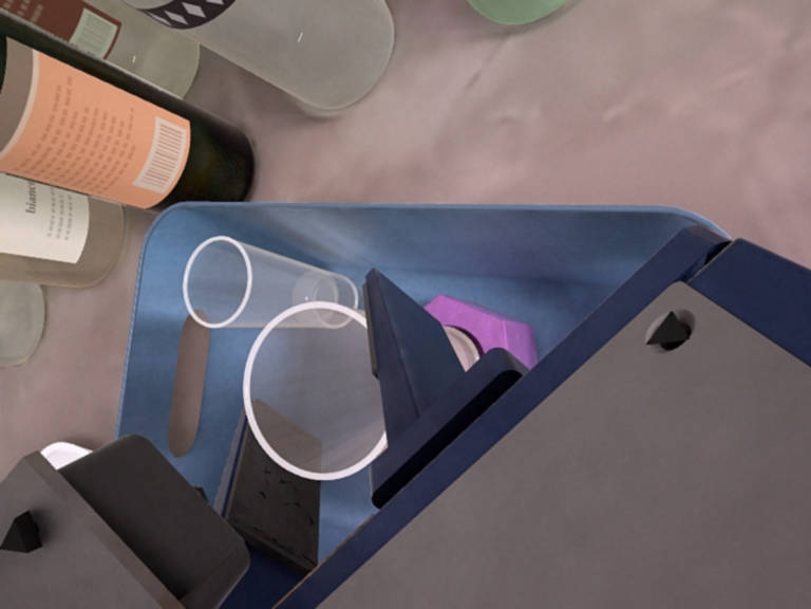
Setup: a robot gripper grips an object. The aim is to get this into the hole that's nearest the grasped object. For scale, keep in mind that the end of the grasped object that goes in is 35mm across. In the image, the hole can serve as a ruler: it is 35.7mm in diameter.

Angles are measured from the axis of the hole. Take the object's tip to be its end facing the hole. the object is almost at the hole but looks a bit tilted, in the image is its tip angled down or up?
its tip is angled up.

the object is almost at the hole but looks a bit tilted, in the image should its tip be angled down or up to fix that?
its tip should be angled down.

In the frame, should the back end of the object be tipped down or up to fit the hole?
up

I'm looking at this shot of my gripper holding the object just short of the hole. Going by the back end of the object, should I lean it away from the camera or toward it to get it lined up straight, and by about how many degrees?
Away from the camera, 7°

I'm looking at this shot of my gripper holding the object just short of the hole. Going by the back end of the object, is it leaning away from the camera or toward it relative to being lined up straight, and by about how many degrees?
Toward the camera, 7°

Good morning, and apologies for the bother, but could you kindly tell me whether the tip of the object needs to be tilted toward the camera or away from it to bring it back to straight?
Toward
